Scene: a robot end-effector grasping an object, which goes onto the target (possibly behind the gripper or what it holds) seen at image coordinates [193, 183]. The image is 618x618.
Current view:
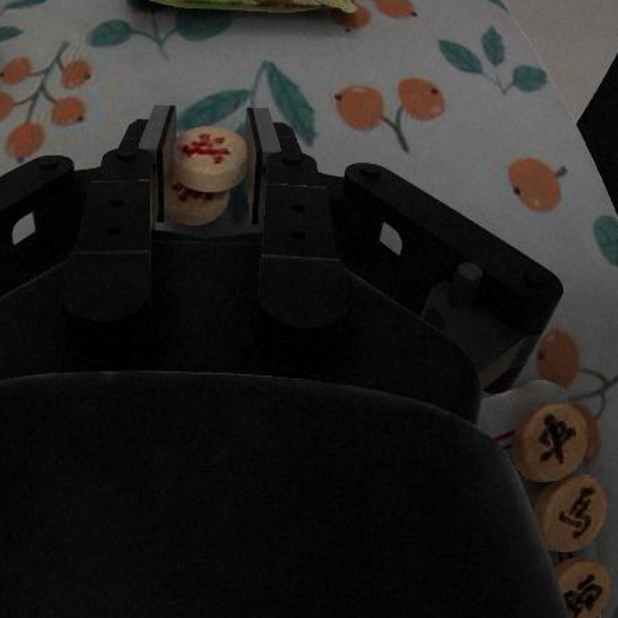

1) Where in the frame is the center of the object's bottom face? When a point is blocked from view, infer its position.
x=209, y=169
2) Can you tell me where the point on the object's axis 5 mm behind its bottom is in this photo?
x=210, y=157
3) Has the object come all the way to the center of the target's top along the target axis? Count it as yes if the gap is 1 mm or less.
No
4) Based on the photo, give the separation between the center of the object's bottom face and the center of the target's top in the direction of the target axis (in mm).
11.4 mm
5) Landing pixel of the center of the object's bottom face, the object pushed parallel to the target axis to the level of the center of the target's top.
x=212, y=188
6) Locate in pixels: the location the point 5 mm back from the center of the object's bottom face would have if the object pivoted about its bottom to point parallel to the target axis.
x=208, y=160
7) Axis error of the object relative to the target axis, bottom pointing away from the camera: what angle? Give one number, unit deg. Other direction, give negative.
-15
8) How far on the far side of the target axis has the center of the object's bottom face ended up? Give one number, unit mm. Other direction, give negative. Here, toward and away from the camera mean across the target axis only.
-3.5
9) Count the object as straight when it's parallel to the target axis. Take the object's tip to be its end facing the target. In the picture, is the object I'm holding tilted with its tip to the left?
Yes
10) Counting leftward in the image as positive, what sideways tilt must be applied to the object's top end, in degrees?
8°
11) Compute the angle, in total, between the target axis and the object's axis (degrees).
17°
